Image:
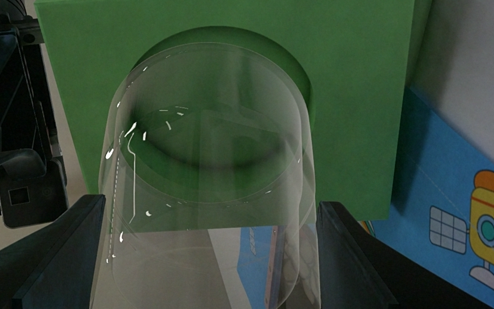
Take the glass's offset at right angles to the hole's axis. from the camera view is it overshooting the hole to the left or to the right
to the left
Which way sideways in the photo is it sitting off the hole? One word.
left
